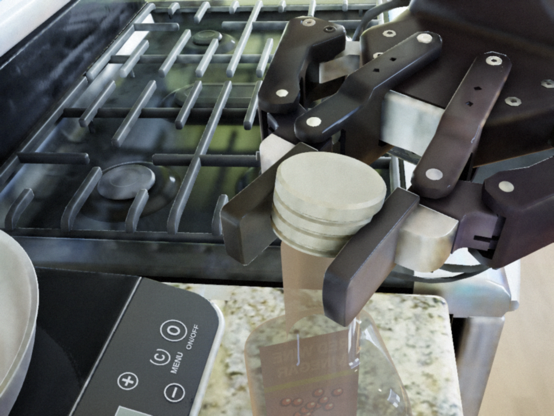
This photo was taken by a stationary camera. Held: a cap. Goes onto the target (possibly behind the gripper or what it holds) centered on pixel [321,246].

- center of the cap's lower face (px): (322, 225)
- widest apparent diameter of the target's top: 83 px
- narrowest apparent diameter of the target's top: 56 px
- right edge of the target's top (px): (364, 245)
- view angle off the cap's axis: 57°
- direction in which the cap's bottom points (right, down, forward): [-0.12, 0.84, 0.53]
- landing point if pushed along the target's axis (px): (322, 244)

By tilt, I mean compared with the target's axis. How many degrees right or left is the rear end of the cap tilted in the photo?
10° right.

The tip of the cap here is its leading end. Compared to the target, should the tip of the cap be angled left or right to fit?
Right.

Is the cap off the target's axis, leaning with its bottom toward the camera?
yes

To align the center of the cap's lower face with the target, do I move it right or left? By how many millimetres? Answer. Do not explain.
0 mm

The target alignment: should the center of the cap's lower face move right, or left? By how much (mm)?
0 mm
